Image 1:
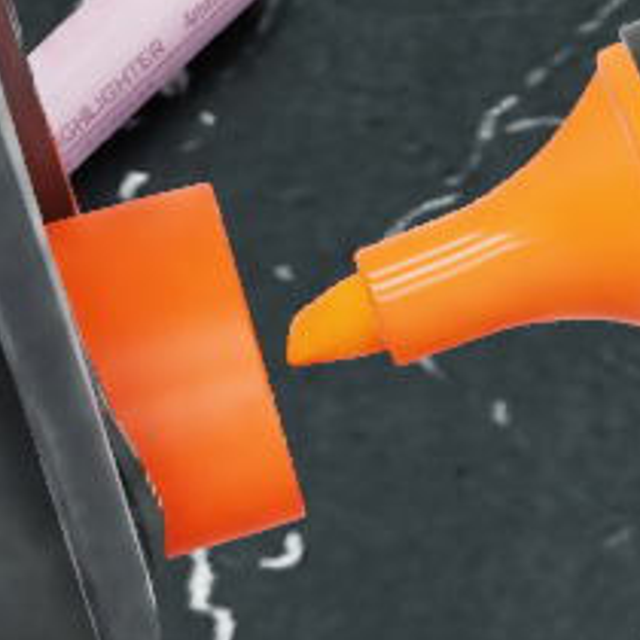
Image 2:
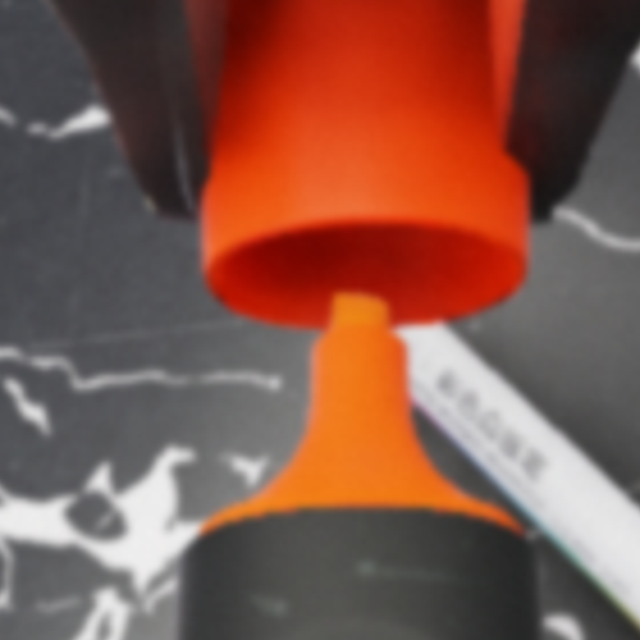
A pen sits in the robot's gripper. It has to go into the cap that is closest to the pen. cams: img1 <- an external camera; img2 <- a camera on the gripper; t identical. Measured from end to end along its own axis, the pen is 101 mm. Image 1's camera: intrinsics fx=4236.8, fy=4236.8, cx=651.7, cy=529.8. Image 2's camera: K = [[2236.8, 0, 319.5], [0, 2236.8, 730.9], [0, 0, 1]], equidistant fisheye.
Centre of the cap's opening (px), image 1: [256, 346]
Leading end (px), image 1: [283, 345]
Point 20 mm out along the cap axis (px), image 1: [558, 263]
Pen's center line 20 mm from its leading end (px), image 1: [576, 234]
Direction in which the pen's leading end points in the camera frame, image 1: [-0.94, 0.35, 0.00]
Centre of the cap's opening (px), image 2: [366, 276]
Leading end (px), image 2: [360, 293]
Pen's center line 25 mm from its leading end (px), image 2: [358, 543]
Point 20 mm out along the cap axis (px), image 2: [367, 487]
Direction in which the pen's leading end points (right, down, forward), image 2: [0.02, -0.87, 0.49]
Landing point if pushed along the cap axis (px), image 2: [360, 276]
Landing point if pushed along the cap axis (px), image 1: [258, 352]
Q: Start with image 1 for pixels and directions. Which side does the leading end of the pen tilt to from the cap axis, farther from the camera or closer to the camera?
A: Farther
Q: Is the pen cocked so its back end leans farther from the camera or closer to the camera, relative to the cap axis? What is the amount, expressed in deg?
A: Closer, 5°
